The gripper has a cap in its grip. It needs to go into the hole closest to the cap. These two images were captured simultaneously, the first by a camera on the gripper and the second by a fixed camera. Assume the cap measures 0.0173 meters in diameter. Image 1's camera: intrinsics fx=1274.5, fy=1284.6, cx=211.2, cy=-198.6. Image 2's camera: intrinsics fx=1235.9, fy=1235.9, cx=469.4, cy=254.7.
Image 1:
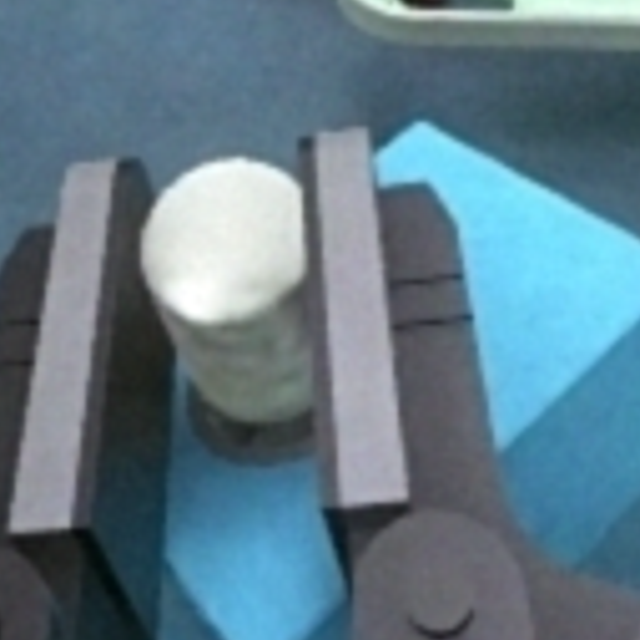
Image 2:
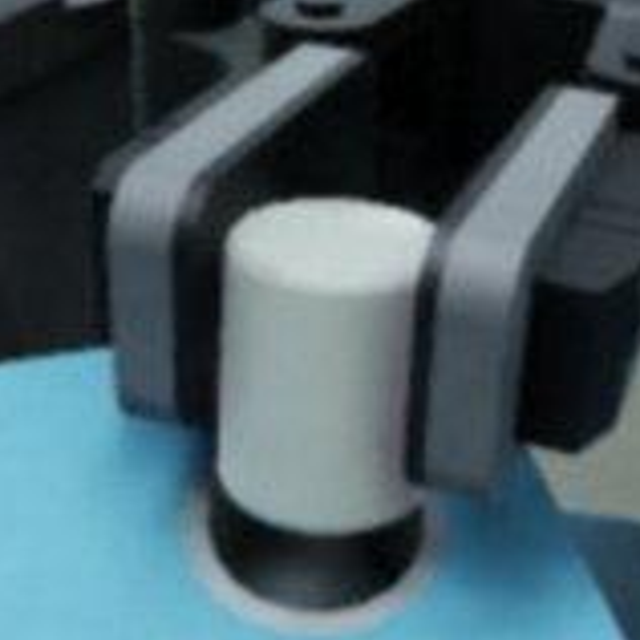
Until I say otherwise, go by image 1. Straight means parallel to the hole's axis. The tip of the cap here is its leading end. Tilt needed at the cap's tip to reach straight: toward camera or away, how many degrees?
Toward, 19°
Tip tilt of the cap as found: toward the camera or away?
As found, the tip is tilted 19° away from the camera.
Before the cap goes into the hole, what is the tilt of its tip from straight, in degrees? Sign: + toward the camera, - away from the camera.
-19°
